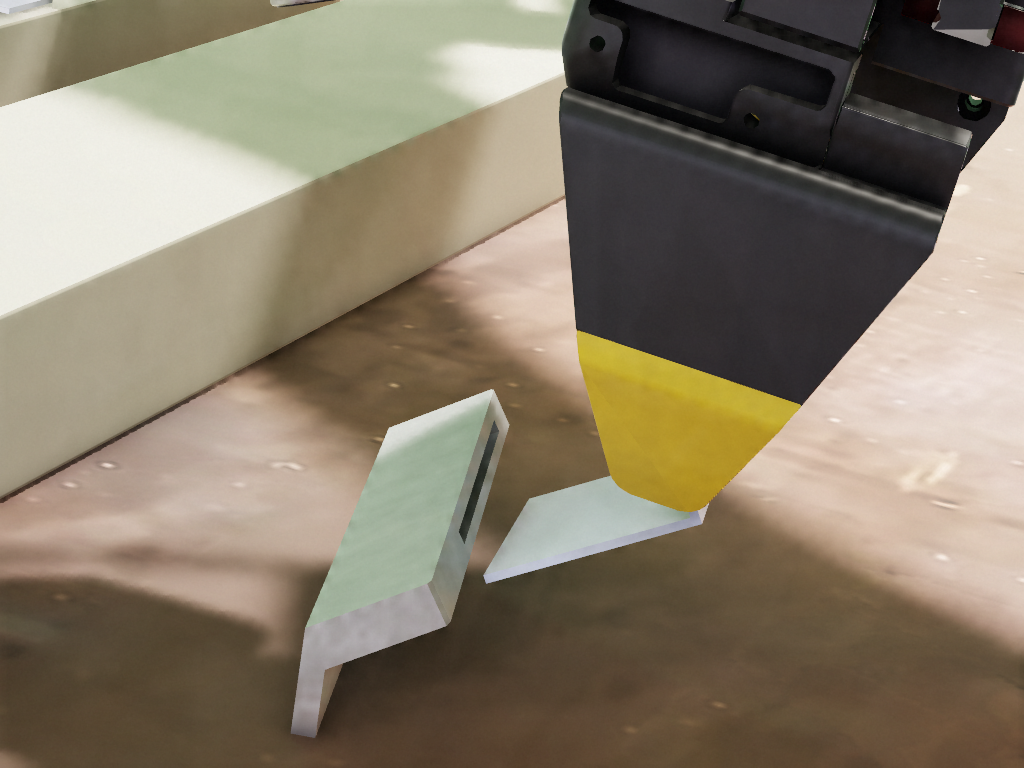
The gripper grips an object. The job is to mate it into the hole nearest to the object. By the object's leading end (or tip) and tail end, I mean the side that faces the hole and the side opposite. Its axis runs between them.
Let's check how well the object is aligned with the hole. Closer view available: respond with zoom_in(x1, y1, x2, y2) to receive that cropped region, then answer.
zoom_in(320, 370, 700, 750)
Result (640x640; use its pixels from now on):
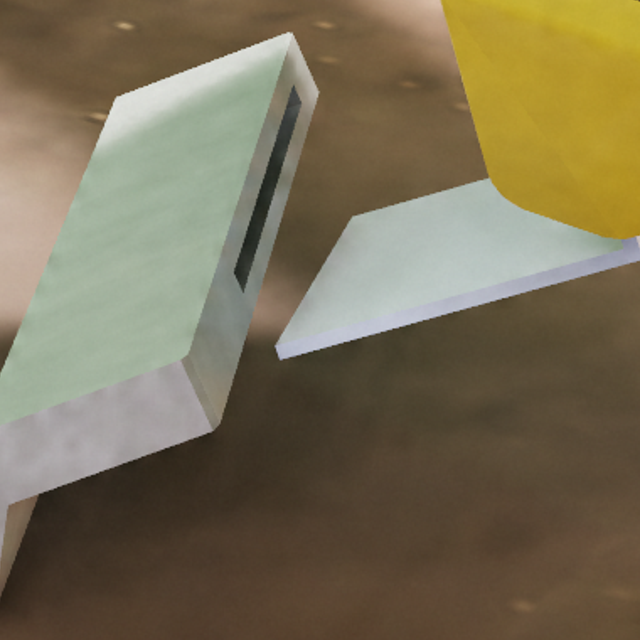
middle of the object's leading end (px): (317,284)
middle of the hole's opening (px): (269,183)
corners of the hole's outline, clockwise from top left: (293,84), (301,103), (243,293), (233,272)
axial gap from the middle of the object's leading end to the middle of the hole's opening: 1.8 mm
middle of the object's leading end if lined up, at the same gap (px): (285,177)
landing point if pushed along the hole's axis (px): (301,290)

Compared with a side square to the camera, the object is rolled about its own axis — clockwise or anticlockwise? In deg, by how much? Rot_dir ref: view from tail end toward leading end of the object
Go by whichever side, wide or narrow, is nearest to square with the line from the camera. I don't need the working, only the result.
11° anticlockwise

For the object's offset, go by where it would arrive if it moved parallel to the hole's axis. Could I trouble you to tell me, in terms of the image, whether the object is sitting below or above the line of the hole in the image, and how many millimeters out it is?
Below, 11.6 mm

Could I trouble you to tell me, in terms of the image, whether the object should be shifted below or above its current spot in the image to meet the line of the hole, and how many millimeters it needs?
Above, 11.6 mm

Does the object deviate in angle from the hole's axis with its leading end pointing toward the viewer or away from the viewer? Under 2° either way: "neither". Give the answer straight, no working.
neither

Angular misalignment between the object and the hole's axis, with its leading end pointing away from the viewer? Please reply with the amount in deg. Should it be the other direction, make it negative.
-1

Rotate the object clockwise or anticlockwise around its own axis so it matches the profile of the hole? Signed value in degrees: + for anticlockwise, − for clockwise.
8

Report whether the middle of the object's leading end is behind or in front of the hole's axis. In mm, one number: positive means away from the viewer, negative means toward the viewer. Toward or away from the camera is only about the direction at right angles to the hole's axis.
-3.0

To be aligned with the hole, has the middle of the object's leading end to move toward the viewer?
no
